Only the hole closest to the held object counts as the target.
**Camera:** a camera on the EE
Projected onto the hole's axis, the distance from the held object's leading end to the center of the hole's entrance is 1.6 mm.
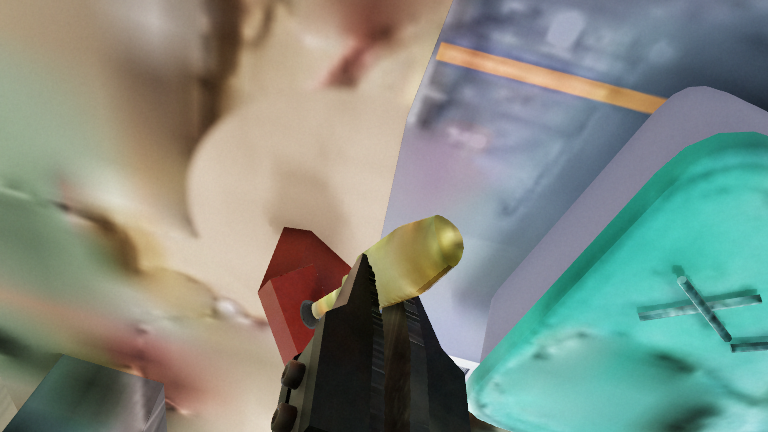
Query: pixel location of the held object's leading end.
(316, 311)
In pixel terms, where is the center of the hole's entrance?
(310, 314)
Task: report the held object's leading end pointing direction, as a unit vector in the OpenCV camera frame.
[-0.34, 0.27, 0.90]
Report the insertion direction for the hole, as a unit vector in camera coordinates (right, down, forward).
[-0.33, 0.25, 0.91]
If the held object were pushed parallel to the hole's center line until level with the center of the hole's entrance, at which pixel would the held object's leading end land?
(315, 311)
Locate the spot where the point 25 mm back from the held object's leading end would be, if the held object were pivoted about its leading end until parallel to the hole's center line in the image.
(330, 304)
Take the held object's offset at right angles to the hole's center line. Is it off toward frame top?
Yes
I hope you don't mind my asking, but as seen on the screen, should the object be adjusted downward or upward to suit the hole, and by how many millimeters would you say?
Downward, 1.1 mm
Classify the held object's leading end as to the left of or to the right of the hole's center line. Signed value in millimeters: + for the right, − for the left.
+1.9
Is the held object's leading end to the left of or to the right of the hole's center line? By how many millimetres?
1.9 mm right
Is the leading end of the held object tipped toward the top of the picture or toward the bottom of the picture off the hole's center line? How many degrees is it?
1.1 degrees down
